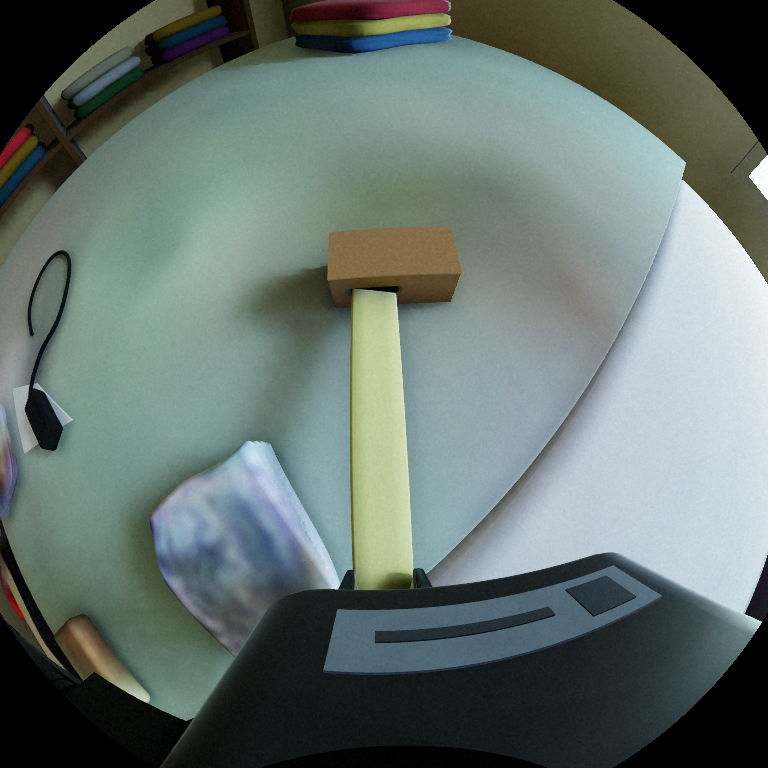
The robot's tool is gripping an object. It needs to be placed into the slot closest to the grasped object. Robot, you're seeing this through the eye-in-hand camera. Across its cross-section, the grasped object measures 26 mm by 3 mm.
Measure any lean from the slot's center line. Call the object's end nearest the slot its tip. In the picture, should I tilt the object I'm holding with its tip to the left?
Yes
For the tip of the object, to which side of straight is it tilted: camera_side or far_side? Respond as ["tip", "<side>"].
["tip", "far_side"]
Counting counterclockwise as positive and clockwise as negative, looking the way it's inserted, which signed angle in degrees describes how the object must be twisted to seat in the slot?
12°
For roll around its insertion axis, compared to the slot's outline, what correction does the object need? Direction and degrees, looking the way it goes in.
Counterclockwise 12°
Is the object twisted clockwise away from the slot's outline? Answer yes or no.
Yes
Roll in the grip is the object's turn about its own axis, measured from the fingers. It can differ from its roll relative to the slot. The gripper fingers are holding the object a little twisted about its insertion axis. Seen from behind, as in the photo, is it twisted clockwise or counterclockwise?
Clockwise
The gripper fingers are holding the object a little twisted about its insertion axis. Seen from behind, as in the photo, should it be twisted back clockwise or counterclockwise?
Counterclockwise
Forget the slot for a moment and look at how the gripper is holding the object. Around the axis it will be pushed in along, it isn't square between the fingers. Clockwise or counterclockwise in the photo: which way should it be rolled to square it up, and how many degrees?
counterclockwise, 12 degrees
